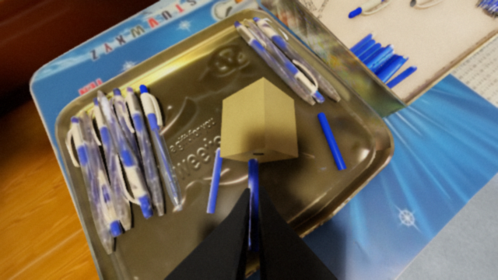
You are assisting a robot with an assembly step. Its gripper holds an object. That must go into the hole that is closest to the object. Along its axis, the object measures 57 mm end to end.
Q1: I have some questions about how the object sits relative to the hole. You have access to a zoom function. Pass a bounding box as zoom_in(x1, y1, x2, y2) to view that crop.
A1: zoom_in(210, 100, 310, 200)
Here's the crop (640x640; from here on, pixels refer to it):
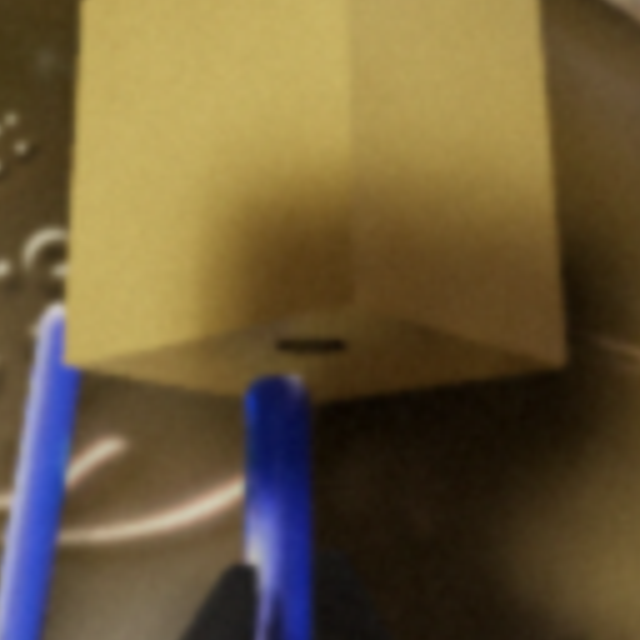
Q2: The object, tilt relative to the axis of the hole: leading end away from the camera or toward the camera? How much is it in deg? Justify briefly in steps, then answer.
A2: If it were straight, the object would be seen about 79° from end-on
It's seen about 88° from end-on
Its rear end leans 88 - 79 = 9° away from the camera, so its leading end points toward the camera
Answer: Toward, 9°
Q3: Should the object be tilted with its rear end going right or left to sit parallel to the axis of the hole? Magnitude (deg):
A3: 0°
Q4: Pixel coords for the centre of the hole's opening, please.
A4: (311, 345)
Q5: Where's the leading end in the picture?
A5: (277, 375)
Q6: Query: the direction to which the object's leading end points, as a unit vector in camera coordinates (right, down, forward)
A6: [0.00, -0.99, 0.14]
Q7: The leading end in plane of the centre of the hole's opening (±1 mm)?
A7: No
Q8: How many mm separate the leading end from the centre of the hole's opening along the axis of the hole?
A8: 4.0 mm
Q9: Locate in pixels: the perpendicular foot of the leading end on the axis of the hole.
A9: (312, 382)
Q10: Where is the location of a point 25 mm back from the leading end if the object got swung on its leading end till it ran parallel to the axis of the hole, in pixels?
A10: (278, 626)
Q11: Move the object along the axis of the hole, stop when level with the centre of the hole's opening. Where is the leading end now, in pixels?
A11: (277, 338)
